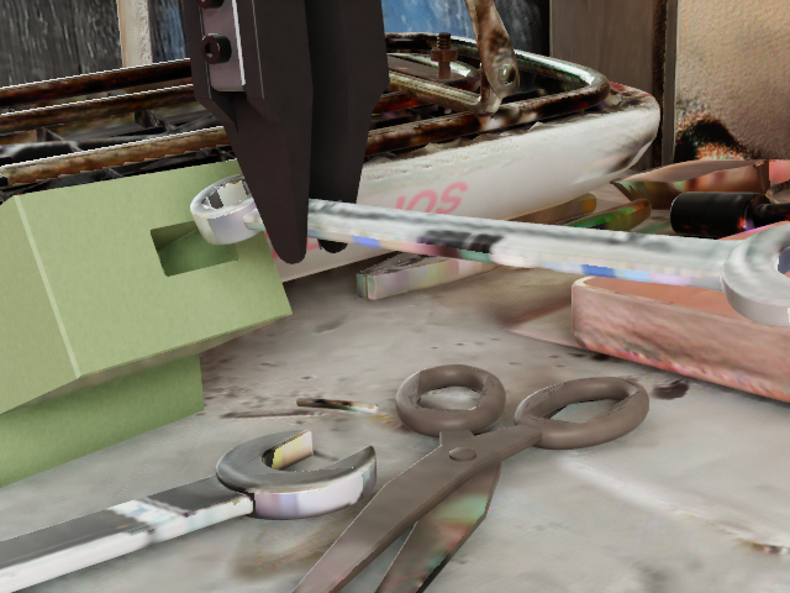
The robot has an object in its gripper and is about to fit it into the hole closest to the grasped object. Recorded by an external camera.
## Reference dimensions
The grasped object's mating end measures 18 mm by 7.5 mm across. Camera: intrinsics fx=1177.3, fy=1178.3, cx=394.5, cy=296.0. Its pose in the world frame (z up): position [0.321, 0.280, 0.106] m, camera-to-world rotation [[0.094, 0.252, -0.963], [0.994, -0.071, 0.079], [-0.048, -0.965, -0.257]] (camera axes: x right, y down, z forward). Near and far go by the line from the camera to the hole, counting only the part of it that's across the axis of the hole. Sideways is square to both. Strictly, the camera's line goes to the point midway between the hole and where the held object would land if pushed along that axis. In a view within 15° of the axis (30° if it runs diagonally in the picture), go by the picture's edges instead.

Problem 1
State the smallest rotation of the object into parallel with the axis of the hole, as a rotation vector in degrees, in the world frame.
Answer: [17, -17, -1]

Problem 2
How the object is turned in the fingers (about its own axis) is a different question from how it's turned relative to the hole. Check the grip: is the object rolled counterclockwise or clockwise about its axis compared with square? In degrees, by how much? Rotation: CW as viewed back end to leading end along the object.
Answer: counterclockwise, 22°

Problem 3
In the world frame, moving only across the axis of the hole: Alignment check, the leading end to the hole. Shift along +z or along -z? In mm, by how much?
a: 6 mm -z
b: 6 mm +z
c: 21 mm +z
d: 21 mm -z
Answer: a

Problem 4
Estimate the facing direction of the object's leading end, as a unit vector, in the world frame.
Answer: [-0.71, -0.70, -0.01]

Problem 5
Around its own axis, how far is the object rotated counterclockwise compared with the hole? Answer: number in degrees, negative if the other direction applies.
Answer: 23

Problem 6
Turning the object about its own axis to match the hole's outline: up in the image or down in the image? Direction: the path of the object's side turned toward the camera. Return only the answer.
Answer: up

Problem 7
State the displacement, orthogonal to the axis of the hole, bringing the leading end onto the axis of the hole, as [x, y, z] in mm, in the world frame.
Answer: [2.3, 1.5, -6.1]

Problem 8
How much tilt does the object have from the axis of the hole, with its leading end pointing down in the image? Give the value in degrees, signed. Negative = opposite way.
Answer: -23

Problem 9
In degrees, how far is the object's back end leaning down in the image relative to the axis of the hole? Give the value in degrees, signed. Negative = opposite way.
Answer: 23
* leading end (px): (207, 204)
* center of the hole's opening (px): (195, 244)
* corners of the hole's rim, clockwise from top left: (148, 229), (224, 214), (240, 259), (165, 277)
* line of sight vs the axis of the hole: 39°
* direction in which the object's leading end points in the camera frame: [-0.77, -0.12, 0.63]
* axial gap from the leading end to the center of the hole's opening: 8 mm
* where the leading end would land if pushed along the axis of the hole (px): (187, 216)
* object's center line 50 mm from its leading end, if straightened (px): (355, 119)
